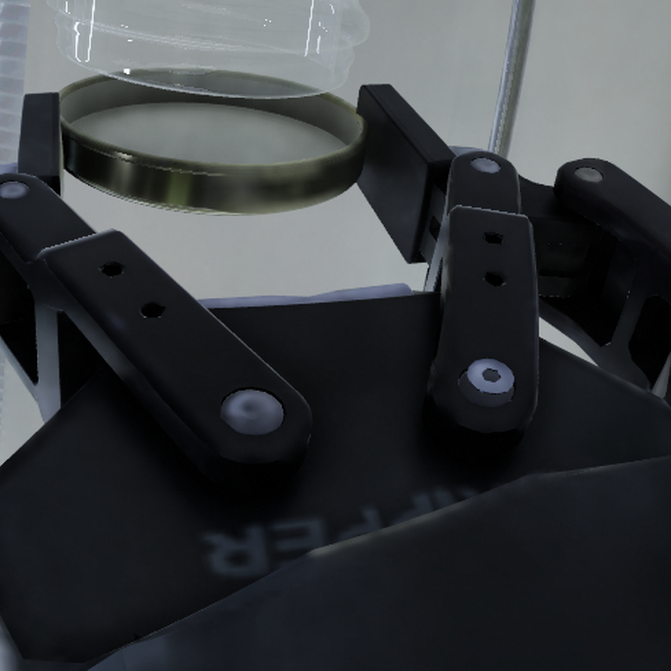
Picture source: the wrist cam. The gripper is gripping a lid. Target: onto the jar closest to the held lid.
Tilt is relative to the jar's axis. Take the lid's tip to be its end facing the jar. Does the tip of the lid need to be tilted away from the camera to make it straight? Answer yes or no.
yes

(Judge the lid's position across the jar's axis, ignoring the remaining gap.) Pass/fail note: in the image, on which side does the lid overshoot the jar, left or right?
Right

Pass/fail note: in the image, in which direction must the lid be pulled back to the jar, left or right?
Left

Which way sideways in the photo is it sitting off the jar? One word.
right

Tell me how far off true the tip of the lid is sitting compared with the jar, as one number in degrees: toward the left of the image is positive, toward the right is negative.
3°

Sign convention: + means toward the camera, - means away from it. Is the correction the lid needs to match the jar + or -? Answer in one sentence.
The correction is +.

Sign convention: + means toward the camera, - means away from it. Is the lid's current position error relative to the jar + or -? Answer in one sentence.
The error is -.

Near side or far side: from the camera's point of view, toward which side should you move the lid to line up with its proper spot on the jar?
Near side
